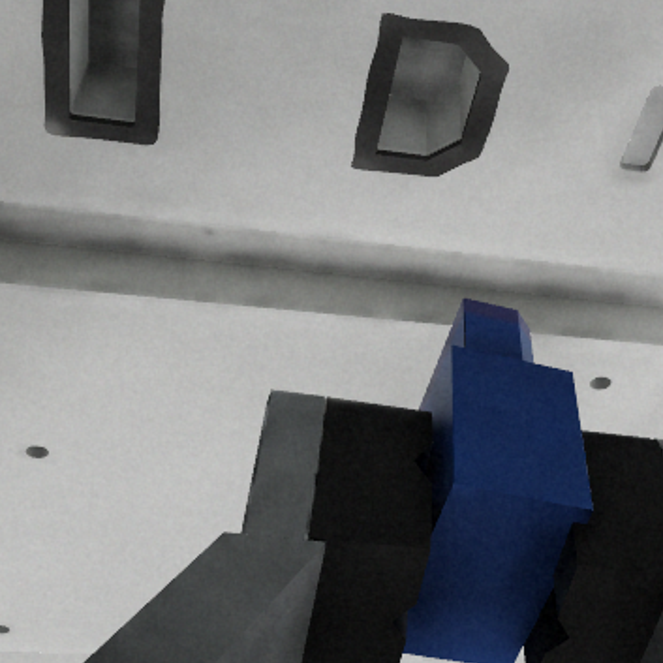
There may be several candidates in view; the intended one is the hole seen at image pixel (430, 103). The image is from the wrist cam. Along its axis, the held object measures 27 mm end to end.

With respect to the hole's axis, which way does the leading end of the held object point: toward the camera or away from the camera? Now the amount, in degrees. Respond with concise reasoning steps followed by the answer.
Leading end at (474, 366)
20 mm back along its center line: (481, 518)
If it were straight, that would be at (483, 545)
The difference has a component of 23.0 px toward the camera
At about 5.55 px/mm, that's 23.0 / 5.55 = 4.1 mm
Its rear end leans asin(4.1 / 20) = 12° that way, so its leading end points away from the camera
Final answer: Away, 12°
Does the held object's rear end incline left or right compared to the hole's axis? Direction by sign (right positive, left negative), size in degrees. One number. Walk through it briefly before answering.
Leading end at (474, 366)
20 mm back along its center line: (481, 518)
If it were straight, that would be at (483, 545)
The difference has a component of 2.2 px left
At about 10.99 px/mm, that's 2.2 / 10.99 = 0.2 mm
Its rear end leans asin(0.2 / 20) = 1° that way, so its leading end points right
Final answer: -1
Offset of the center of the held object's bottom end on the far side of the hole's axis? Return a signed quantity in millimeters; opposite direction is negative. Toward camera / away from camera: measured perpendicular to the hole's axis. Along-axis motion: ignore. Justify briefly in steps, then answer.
Leading end at (474, 366), hole at (430, 103)
Gap along the axis ≈ 29.1 mm
Pushed straight in, it lands at (465, 174)
Its miss has a component of 72.4 px away from the camera
Scale that way ≈ 6.05 px/mm
Offset = 72.4 / 6.05 = 12.0 mm
Final answer: 12.0
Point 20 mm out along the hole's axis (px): (432, 227)
